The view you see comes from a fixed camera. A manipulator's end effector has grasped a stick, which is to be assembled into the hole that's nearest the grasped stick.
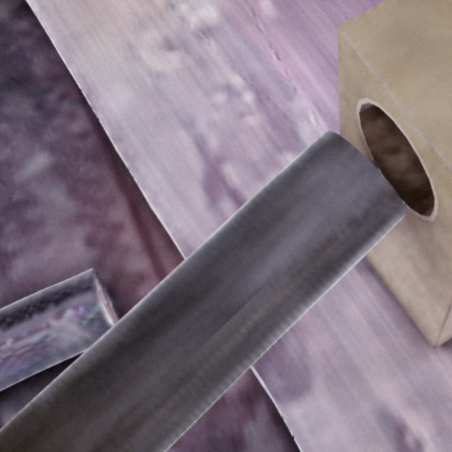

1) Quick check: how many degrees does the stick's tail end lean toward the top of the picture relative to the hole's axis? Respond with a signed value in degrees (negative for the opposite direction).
-13
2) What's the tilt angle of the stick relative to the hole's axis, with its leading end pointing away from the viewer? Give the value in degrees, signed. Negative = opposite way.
-3
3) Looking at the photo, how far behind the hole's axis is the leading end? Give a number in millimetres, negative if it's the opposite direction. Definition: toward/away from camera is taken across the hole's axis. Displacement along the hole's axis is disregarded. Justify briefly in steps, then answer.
Leading end at [364, 174], hole at [395, 160]
Gap along the axis ≈ 5.2 mm
Pushed straight in, it lands at [386, 161]
Its miss has a component of 8.8 px away from the viewer
Scale that way ≈ 1.53 px/mm
Offset = 8.8 / 1.53 = 5.8 mm
Final answer: 5.8
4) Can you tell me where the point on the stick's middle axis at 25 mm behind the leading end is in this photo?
[271, 262]
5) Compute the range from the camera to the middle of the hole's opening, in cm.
15.1 cm
